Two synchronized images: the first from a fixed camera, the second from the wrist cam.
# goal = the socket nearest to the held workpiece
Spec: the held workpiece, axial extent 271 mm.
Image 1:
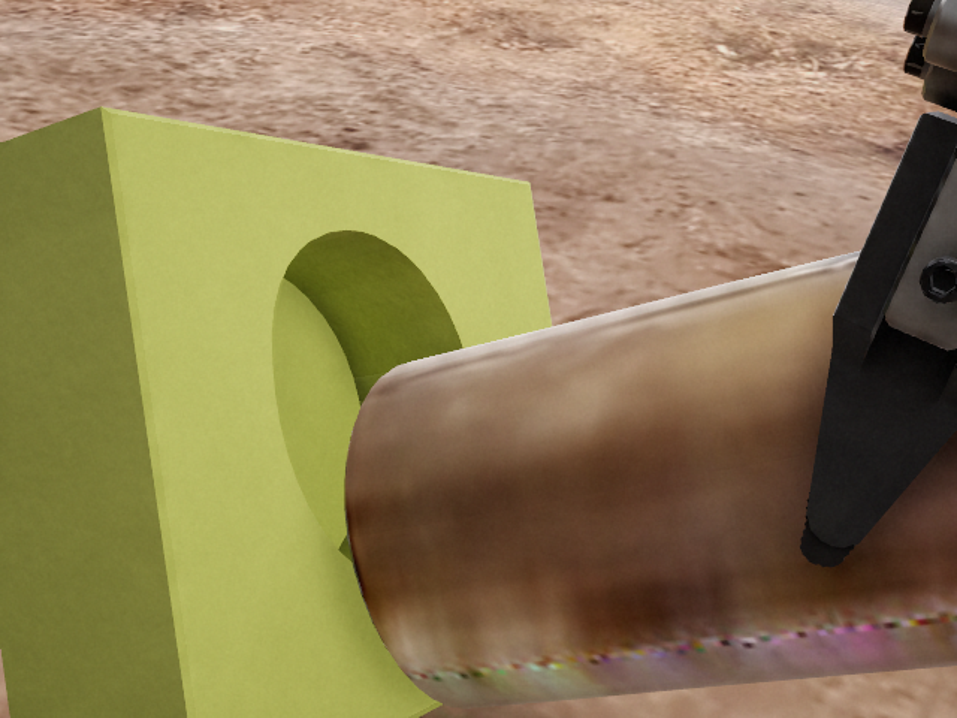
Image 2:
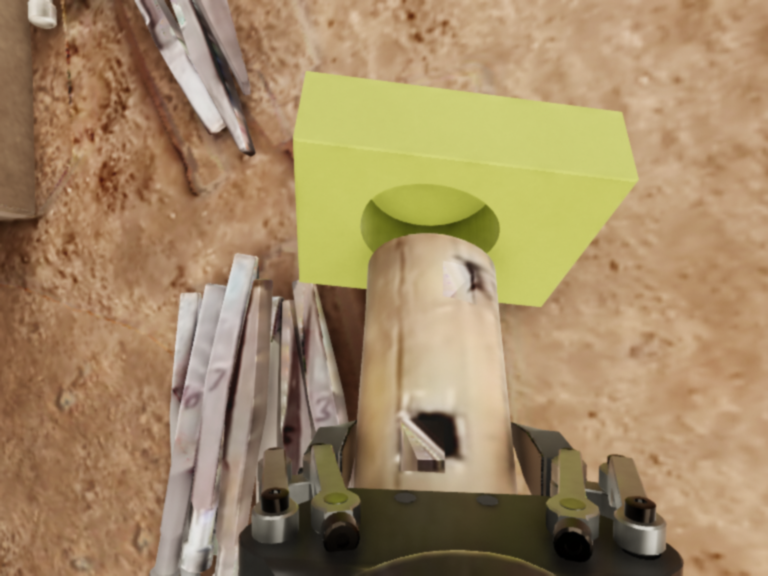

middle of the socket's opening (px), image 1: (383, 403)
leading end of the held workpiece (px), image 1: (441, 533)
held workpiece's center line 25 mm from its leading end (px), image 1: (558, 515)
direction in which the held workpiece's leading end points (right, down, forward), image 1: [-0.85, 0.20, 0.49]
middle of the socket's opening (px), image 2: (426, 232)
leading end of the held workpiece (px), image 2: (428, 271)
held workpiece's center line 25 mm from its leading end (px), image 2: (428, 315)
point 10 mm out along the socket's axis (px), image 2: (425, 250)
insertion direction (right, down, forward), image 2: [0.05, -0.86, 0.51]
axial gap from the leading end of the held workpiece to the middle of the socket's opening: 4.6 mm
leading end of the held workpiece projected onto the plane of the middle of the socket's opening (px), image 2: (428, 264)
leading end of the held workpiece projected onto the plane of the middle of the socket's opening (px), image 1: (421, 535)
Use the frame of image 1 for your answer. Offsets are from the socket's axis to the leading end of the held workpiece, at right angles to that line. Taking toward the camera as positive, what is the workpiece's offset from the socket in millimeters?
-7.1 mm
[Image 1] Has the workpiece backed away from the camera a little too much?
Yes
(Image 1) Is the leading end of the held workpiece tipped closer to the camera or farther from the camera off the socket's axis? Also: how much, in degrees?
0 degrees
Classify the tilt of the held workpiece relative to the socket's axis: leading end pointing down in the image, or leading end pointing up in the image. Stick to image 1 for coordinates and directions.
down
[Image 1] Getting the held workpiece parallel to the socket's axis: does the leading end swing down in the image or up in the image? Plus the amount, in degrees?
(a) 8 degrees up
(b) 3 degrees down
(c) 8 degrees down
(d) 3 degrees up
d
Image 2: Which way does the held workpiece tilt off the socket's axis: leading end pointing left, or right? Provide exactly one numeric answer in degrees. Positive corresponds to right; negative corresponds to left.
-1
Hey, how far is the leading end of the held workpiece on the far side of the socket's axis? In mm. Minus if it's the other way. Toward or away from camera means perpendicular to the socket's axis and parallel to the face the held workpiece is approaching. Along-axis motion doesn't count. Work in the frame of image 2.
26.4
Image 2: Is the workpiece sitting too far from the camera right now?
Yes
